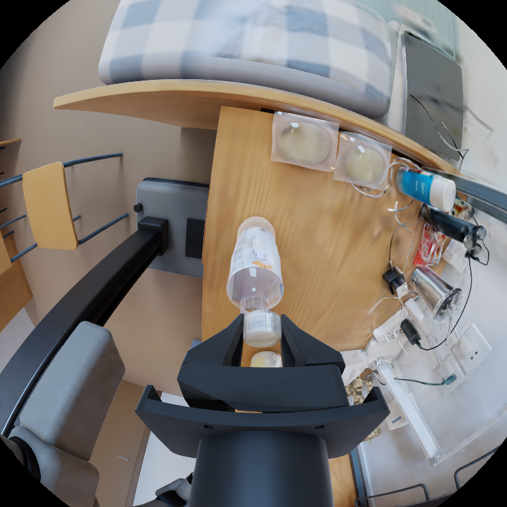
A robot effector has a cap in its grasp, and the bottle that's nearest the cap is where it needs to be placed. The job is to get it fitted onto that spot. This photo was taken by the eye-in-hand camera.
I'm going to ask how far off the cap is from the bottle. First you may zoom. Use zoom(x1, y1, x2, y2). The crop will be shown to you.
zoom(230, 260, 330, 360)
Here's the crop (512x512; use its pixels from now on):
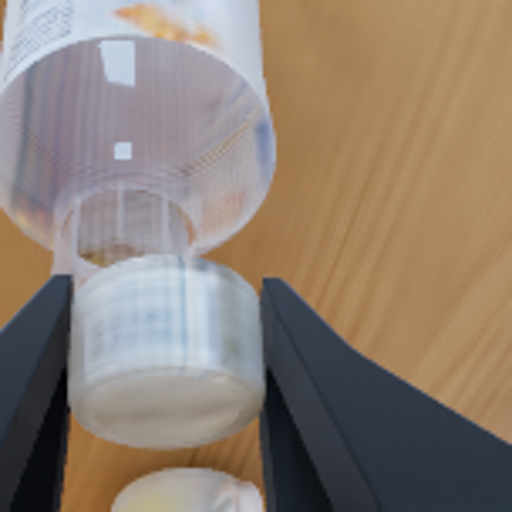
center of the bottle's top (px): [119, 288]
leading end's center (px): [164, 302]
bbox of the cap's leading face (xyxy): [76, 251, 250, 347]
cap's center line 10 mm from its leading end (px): [165, 357]
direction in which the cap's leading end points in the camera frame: [0.00, -0.63, 0.77]
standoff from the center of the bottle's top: 16.3 mm
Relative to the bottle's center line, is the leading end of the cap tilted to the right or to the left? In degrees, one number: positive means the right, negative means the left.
-1.0
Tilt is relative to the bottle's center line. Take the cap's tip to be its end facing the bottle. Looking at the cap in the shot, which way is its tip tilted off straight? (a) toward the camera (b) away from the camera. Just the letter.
a
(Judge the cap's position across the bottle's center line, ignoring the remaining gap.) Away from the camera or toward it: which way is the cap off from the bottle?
toward
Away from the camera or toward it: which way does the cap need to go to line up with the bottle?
away
